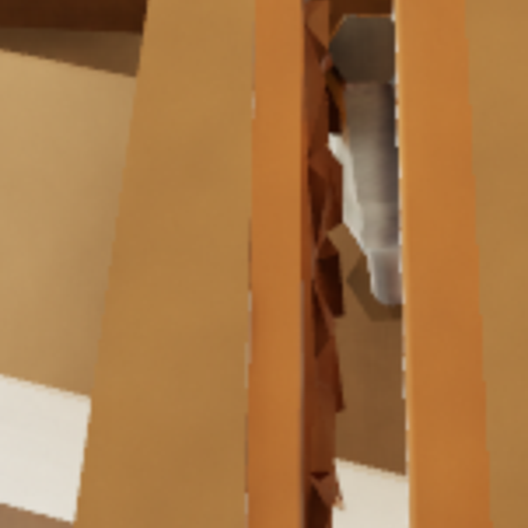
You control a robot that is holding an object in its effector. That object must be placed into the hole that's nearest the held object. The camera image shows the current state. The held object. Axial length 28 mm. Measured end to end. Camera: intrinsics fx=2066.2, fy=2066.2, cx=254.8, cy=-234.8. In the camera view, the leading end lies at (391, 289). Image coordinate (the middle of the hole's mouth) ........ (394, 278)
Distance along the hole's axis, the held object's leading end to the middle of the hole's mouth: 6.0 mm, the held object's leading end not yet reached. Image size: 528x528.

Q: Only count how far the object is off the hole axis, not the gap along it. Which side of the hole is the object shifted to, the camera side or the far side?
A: The camera side, 2.9 mm.

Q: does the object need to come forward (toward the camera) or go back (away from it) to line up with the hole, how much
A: back, 2.9 mm

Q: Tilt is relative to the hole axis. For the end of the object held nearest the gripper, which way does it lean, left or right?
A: right

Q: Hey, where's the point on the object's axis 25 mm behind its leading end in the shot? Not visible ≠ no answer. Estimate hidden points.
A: (371, 80)

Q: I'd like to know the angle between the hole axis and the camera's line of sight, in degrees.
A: 22 degrees

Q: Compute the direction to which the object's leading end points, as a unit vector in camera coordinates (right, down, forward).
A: [0.09, 0.59, 0.80]

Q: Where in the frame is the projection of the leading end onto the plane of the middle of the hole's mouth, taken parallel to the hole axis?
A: (402, 327)

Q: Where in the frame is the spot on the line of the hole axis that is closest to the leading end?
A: (384, 239)

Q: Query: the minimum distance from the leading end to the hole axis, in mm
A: 2.9 mm
